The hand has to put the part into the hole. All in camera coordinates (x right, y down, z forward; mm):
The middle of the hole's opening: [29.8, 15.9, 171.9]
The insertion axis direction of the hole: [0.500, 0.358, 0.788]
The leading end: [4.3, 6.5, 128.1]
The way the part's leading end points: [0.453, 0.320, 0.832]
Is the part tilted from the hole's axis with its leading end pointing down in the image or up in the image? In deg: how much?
Up, 3 degrees

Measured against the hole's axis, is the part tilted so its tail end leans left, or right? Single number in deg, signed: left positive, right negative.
-3

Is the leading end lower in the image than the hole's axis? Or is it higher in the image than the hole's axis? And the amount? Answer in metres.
Lower, 0.010 m
